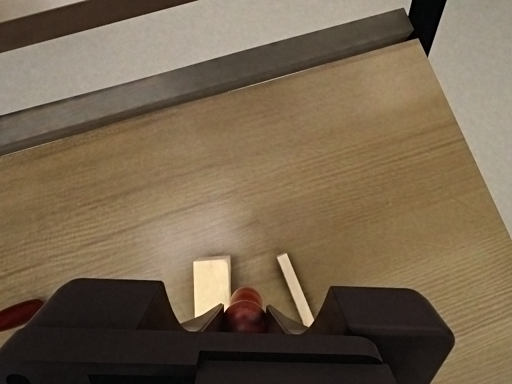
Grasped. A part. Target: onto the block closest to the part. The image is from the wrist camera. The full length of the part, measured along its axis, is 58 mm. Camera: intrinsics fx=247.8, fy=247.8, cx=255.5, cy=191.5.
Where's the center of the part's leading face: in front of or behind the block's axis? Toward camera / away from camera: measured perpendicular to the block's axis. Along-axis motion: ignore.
in front
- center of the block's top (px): [211, 299]
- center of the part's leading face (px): [246, 302]
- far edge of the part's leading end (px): [242, 319]
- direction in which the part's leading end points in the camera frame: [-0.02, 0.16, 0.99]
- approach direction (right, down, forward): [-0.03, 0.14, 0.99]
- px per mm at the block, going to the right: 1.2
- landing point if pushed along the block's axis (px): [246, 297]
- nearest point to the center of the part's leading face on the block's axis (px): [208, 304]
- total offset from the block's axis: 28.2 mm
